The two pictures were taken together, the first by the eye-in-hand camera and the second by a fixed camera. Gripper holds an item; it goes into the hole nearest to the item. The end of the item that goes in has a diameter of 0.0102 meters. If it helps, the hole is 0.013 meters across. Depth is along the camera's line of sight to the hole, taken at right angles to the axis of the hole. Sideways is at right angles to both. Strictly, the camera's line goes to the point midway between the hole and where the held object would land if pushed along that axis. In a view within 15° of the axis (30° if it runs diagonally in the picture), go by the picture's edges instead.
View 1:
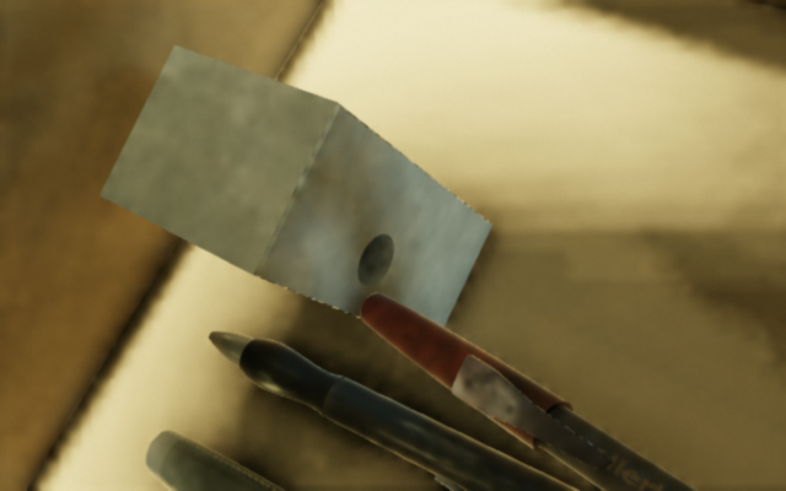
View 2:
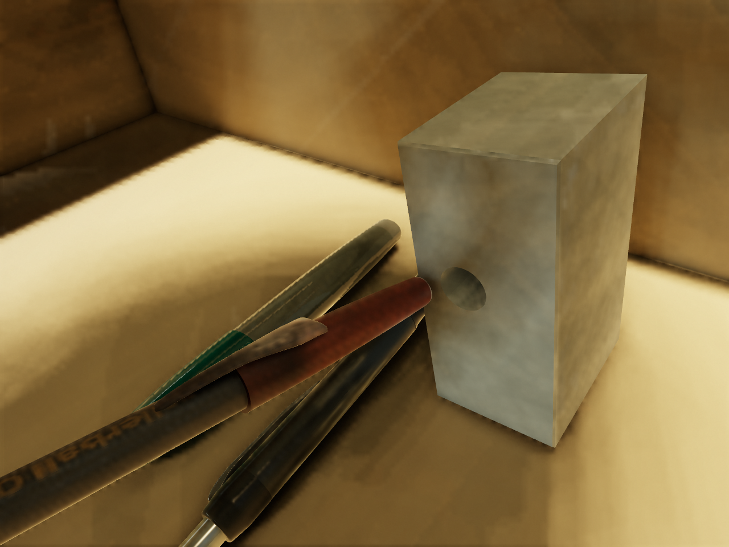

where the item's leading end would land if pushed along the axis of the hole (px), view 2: (429, 282)

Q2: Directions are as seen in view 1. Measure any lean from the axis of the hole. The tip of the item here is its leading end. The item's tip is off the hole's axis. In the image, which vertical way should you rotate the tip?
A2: Down

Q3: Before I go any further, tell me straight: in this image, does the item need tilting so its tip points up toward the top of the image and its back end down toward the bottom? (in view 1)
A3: No

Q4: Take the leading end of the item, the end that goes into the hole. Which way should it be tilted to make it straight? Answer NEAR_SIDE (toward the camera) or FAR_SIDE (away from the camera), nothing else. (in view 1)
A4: NEAR_SIDE

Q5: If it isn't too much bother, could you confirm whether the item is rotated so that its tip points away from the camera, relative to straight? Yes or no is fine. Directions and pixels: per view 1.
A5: Yes
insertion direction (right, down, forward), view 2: [0.63, -0.53, 0.57]
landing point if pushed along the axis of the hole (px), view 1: (359, 300)
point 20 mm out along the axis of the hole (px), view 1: (446, 293)
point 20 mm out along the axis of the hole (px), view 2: (416, 337)
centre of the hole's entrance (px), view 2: (462, 289)
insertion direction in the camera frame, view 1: [-0.78, -0.35, 0.52]
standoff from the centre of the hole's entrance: 4 mm
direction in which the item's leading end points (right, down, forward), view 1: [-0.62, -0.35, 0.70]
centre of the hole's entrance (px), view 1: (376, 260)
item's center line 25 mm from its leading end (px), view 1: (444, 355)
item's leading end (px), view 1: (372, 307)
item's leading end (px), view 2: (421, 290)

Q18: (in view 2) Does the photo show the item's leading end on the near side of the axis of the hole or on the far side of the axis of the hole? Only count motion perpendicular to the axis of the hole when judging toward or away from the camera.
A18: far side
